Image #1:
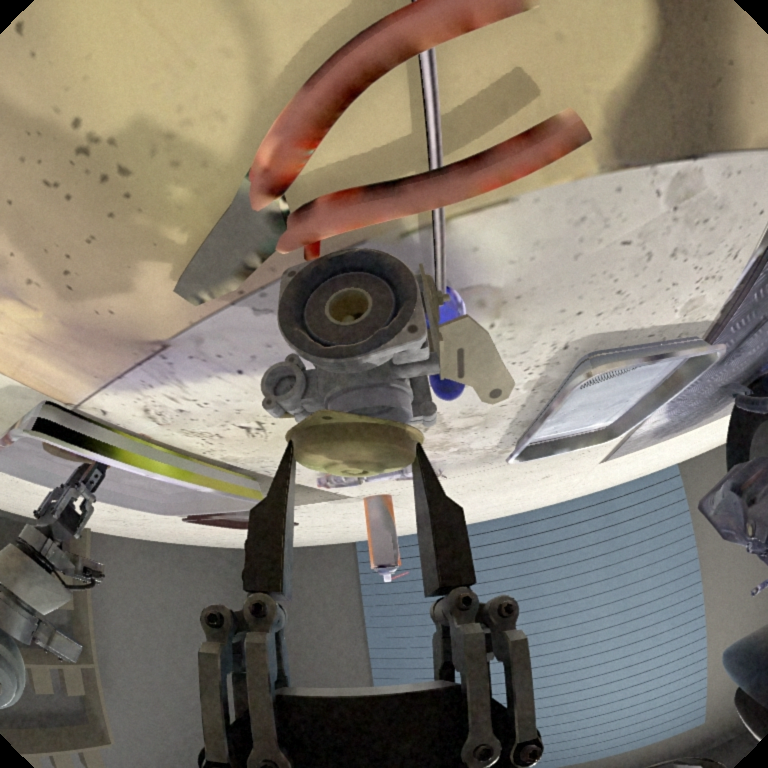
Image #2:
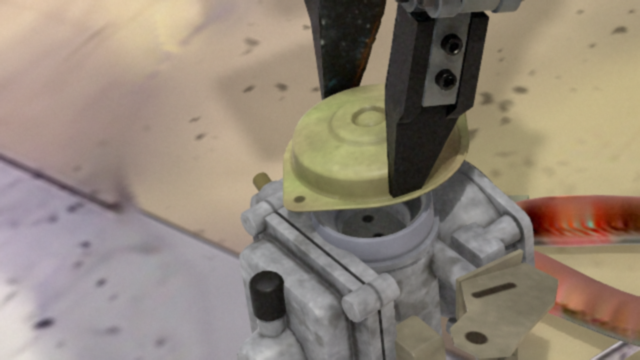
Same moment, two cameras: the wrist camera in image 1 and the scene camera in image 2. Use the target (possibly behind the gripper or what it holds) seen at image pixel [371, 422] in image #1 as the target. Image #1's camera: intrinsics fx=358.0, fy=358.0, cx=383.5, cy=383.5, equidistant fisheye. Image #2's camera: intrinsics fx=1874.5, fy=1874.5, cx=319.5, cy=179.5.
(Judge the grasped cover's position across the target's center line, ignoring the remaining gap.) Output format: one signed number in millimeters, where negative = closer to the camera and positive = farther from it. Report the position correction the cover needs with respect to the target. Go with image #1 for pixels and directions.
7

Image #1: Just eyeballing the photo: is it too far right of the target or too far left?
It's too far left.

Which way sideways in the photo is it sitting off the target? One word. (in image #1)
left

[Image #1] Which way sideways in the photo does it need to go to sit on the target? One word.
right

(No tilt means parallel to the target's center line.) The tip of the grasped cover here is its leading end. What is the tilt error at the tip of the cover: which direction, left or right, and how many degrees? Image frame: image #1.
Right, 6°

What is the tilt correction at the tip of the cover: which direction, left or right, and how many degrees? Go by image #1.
Left, 6°

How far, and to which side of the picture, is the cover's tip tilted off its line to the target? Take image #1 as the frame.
6° to the right
